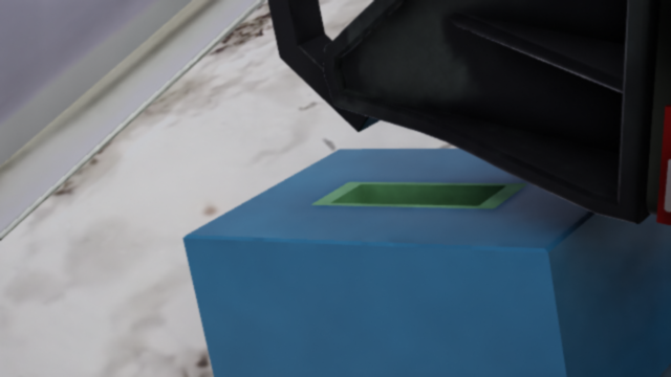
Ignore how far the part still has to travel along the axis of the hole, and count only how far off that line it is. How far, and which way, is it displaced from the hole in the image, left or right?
7 mm left
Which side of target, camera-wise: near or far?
Far.
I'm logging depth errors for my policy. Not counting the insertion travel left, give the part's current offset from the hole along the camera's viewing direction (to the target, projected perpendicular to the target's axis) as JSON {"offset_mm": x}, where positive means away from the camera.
{"offset_mm": 5}
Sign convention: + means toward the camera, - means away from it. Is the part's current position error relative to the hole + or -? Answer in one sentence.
The error is -.
